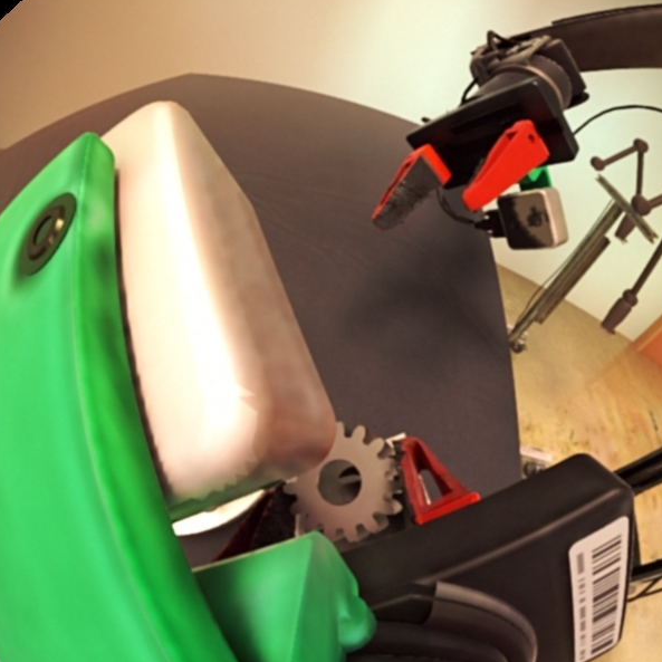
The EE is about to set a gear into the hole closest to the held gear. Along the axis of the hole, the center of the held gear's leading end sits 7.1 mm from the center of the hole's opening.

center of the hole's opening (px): [353, 526]
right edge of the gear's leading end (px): [407, 482]
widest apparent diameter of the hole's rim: 102 px
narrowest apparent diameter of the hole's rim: 100 px
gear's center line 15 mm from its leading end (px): [346, 483]
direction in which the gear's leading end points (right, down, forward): [0.18, 0.26, 0.95]
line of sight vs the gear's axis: 13°
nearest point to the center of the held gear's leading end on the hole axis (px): [348, 525]
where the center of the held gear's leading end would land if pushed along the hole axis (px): [359, 486]
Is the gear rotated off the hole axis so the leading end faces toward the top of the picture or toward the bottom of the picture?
up
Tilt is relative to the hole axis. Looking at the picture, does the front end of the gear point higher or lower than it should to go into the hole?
higher
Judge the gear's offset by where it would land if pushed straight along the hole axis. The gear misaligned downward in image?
No
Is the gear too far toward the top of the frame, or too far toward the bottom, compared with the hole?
Too far toward the top
